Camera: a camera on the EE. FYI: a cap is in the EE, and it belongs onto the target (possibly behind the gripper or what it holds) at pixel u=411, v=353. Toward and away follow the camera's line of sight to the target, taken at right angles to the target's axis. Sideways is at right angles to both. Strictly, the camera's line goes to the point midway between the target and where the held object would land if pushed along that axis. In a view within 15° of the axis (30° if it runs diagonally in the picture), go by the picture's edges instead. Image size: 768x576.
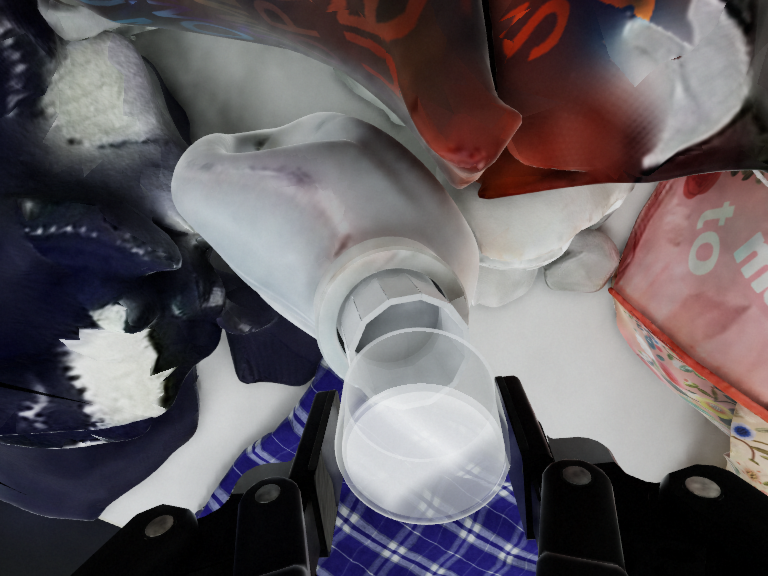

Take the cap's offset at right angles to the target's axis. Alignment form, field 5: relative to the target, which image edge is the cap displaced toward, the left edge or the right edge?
Left edge
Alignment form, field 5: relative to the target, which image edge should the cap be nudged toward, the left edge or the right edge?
Right edge
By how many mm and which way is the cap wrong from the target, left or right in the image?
4.0 mm left
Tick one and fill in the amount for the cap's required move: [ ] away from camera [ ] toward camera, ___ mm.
Toward camera, 7.9 mm
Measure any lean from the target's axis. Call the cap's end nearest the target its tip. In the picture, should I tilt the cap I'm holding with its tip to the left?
Yes
